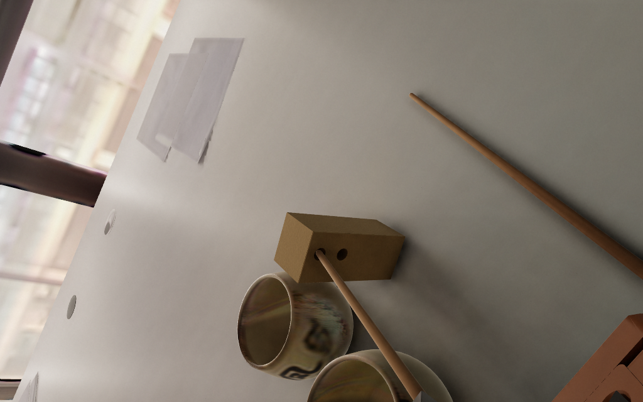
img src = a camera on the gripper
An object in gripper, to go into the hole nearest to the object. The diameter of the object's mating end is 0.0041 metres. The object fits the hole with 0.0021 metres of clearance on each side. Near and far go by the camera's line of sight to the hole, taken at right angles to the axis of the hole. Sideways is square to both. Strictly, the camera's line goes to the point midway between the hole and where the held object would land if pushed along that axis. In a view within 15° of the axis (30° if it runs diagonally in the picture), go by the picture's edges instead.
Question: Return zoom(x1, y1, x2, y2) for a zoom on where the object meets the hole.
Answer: zoom(280, 190, 380, 290)
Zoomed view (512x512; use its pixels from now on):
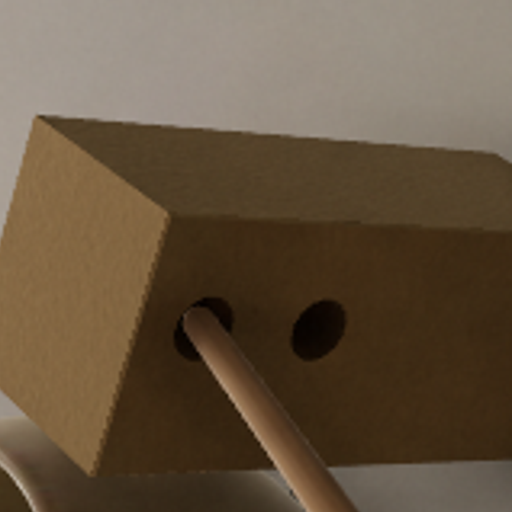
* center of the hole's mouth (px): (204, 328)
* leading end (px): (193, 314)
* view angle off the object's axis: 41°
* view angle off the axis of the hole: 44°
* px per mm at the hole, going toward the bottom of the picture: 8.5
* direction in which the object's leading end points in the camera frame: [-0.39, -0.44, 0.81]
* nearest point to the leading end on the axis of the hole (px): (206, 330)
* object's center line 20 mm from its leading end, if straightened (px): (292, 392)
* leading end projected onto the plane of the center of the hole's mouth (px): (191, 312)

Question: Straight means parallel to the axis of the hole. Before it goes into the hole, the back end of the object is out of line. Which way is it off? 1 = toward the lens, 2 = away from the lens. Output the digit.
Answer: 1

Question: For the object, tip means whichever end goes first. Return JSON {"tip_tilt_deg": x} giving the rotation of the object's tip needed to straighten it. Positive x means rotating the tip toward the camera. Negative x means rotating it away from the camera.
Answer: {"tip_tilt_deg": 4}

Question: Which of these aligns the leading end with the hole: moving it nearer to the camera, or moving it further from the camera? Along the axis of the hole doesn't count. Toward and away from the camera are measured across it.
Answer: further

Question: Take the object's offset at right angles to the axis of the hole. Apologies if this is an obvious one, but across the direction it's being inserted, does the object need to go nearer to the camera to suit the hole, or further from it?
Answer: further
